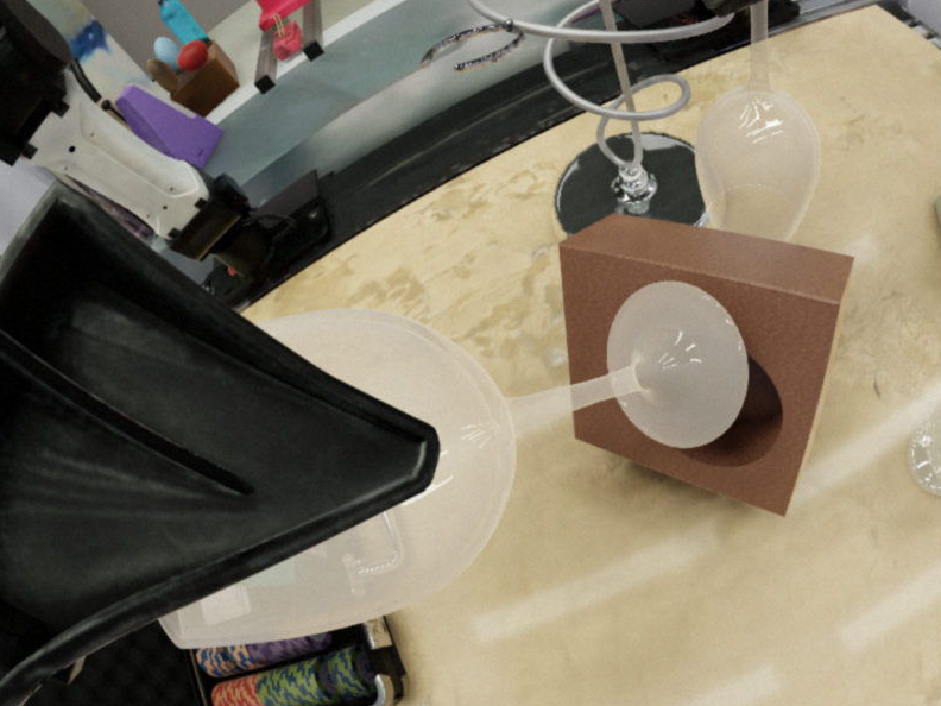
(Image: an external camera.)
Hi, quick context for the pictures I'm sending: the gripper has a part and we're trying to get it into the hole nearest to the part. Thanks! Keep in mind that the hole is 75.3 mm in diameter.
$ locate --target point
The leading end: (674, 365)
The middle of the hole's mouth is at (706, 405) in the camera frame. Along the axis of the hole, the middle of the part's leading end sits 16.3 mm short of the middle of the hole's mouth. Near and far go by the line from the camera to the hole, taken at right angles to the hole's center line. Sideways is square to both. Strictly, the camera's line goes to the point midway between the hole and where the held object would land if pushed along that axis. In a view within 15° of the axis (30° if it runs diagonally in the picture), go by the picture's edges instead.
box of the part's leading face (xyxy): [611, 281, 749, 446]
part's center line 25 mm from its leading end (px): (638, 376)
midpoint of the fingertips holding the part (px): (358, 511)
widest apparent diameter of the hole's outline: 156 px
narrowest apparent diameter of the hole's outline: 118 px
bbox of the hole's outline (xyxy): [637, 334, 782, 466]
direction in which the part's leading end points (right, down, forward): [0.72, -0.13, 0.68]
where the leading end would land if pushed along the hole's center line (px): (689, 347)
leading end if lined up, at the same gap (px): (693, 425)
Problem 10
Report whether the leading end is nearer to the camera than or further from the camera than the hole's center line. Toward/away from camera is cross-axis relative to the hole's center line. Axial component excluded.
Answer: nearer
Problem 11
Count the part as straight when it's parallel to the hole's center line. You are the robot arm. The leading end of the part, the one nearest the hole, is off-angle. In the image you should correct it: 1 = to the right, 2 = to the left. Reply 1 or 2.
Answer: 2
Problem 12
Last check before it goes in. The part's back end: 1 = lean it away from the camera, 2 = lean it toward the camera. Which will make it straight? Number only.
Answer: 1
